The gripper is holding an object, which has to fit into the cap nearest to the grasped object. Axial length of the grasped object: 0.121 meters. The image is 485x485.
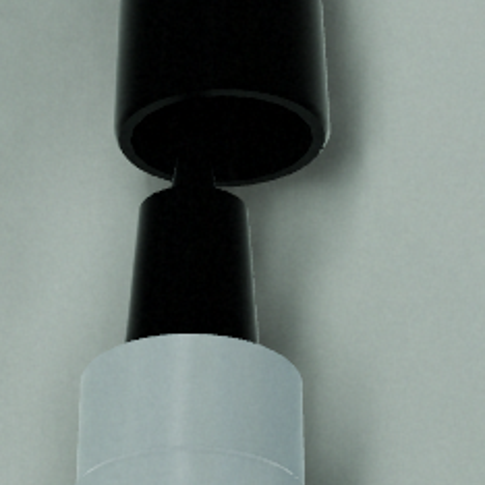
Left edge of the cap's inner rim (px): (130, 141)
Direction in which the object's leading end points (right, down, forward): [0.02, -0.89, 0.46]

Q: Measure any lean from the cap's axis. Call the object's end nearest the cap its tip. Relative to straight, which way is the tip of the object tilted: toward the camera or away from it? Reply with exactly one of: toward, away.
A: away

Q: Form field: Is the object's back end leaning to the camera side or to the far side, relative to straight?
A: The back end leans 4° to the camera side.
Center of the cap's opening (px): (221, 140)
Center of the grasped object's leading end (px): (194, 142)
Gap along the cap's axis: 1.5 mm

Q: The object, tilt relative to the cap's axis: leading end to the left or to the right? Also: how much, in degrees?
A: Right, 1°
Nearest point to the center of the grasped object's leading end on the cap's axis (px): (221, 157)
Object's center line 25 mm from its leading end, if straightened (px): (197, 458)

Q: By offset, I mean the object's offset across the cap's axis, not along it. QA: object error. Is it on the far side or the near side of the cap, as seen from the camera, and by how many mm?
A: Near side, 2.4 mm

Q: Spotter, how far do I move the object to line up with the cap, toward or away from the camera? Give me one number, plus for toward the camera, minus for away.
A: -2.4 mm
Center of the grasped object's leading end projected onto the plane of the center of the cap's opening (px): (193, 124)
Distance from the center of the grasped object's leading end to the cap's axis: 3.2 mm
